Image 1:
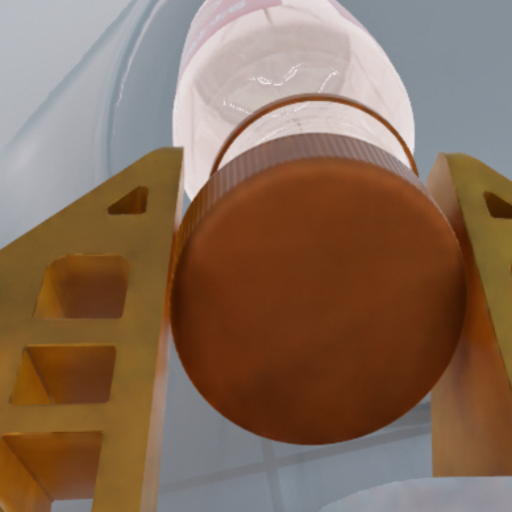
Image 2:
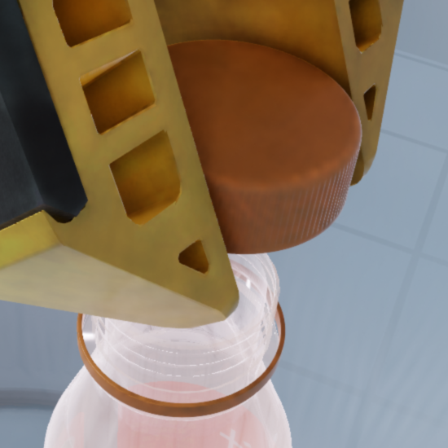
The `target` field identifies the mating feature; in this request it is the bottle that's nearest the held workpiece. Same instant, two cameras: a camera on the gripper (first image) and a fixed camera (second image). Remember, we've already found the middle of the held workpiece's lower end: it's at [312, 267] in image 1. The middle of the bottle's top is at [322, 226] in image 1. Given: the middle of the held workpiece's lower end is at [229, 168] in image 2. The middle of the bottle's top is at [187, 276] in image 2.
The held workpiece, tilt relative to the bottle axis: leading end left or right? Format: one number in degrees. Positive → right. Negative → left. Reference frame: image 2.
-1.3
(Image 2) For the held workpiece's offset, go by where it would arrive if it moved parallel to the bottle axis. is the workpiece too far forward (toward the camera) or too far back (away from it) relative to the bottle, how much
too far back, 2.2 mm
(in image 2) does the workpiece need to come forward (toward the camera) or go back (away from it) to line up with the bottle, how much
forward, 2.2 mm
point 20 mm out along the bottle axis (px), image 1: [337, 275]
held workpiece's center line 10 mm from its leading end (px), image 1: [320, 296]
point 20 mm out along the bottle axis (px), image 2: [195, 194]
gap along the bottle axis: 24.6 mm
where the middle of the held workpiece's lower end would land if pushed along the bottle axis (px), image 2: [216, 270]
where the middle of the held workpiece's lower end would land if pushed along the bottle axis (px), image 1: [297, 208]
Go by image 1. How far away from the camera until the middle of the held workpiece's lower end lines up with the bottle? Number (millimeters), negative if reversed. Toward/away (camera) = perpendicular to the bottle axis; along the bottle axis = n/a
4.4
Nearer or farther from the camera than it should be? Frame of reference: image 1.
nearer
